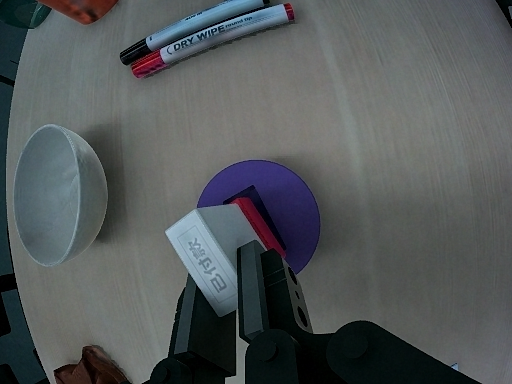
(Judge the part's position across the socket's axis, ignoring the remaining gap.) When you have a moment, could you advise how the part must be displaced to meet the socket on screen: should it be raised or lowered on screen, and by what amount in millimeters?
Raised, 4.9 mm
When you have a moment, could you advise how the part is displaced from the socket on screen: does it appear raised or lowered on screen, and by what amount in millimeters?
Lowered, 4.9 mm
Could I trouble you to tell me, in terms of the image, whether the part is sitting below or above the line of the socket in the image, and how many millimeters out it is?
Below, 4.9 mm
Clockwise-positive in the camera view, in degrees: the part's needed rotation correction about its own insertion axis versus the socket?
6°
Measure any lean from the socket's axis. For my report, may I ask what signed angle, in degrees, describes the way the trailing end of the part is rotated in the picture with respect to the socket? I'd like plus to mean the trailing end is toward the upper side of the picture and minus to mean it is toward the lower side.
-2°
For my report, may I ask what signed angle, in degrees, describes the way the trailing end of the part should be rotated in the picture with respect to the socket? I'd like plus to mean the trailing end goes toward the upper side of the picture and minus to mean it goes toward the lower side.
+2°
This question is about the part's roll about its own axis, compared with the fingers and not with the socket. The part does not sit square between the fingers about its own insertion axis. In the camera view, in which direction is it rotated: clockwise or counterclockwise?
Counterclockwise
